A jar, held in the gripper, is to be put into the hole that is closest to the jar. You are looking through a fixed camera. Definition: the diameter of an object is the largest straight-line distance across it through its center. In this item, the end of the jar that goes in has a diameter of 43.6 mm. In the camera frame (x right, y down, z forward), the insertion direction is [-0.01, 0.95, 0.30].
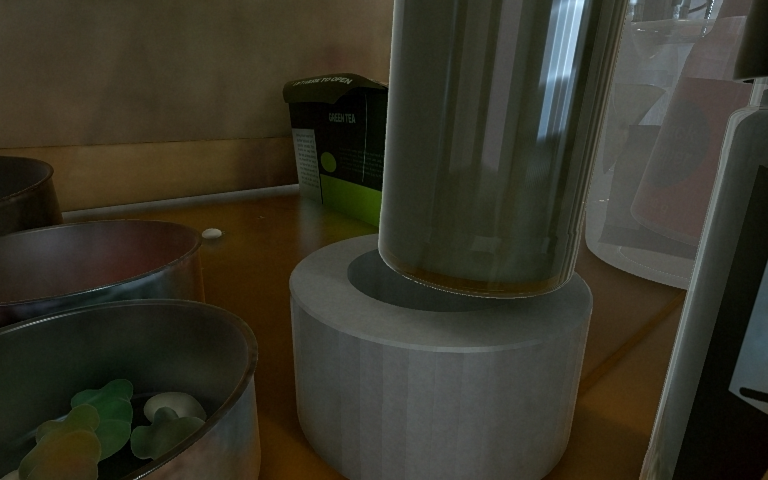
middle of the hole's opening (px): [435, 270]
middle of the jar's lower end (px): [470, 261]
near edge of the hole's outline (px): [428, 311]
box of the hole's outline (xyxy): [346, 243, 528, 311]
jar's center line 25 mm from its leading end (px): [485, 152]
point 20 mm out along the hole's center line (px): [439, 191]
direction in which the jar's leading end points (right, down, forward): [-0.06, 0.95, 0.30]
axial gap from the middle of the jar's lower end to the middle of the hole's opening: 5 mm
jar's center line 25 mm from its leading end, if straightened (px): [479, 152]
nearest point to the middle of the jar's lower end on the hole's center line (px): [436, 252]
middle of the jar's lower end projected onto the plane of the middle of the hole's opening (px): [469, 280]

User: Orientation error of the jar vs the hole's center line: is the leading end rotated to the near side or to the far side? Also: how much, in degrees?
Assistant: 1° to the near side

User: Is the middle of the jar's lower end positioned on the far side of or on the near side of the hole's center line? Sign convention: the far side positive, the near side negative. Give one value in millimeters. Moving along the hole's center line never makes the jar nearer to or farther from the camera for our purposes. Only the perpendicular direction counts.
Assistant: -5

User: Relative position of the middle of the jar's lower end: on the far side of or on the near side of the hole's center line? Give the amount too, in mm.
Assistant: 5 mm to the near side

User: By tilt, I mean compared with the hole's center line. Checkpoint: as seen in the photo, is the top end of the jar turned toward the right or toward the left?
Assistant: right
